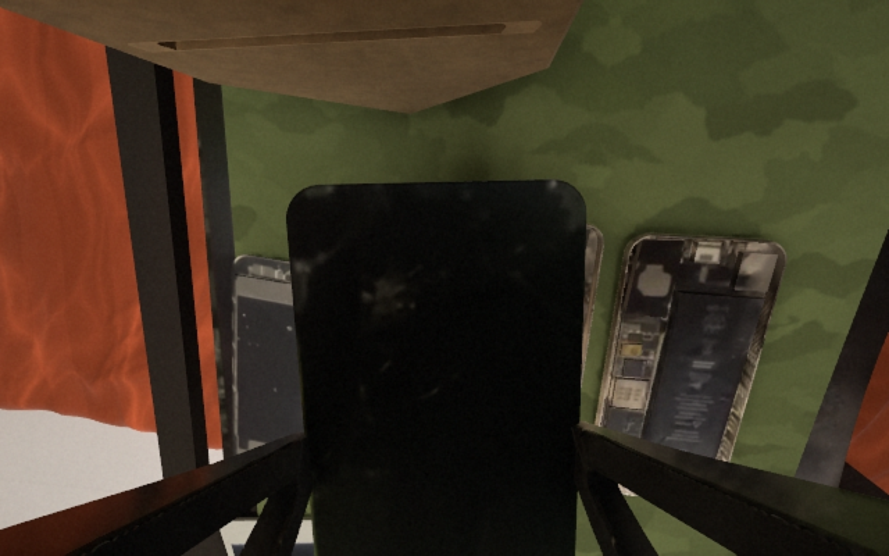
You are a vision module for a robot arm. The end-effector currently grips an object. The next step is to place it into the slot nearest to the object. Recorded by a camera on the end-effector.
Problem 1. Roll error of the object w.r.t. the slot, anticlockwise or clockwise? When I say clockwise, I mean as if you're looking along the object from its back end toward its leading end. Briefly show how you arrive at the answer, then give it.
Across its leading end, its midline runs from x=300, y=185 to x=570, y=179
Matched to the slot, that would run from x=308, y=186 to x=575, y=176
So it's rolled about 7° clockwise
=> clockwise

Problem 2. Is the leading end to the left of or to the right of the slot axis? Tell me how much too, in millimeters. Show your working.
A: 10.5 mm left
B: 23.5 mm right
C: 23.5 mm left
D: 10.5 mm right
Leading end at x=435, y=182, slot at x=325, y=38
Gap along the axis ≈ 29.8 mm
Pushed straight in, it lands at x=434, y=44
Its miss has a component of 109.2 px to the right
Scale that way ≈ 4.64 px/mm
Offset = 109.2 / 4.64 = 23.5 mm
=> B

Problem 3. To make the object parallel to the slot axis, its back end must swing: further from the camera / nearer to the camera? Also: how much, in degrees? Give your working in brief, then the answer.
If it were straight, the object would be seen about 90° from end-on
It's seen about 84° from end-on
Its back end leans 90 - 84 = 6° nearer to the camera, so its leading end points further from the camera
=> further, 6 deg

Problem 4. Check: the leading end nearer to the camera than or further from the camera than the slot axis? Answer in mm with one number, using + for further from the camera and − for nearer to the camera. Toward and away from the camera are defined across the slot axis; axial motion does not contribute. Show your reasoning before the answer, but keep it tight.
Leading end at x=435, y=182, slot at x=325, y=38
Gap along the axis ≈ 29.8 mm
Pushed straight in, it lands at x=434, y=44
Its miss has a component of 1.4 px further from the camera
Scale that way ≈ 1.72 px/mm
Offset = 1.4 / 1.72 = 0.8 mm
=> 0.8

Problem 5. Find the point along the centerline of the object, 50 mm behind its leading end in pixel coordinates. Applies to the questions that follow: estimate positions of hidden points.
x=440, y=376

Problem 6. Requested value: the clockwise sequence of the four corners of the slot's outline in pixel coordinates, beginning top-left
x=153, y=42, x=504, y=23, x=503, y=33, x=172, y=50
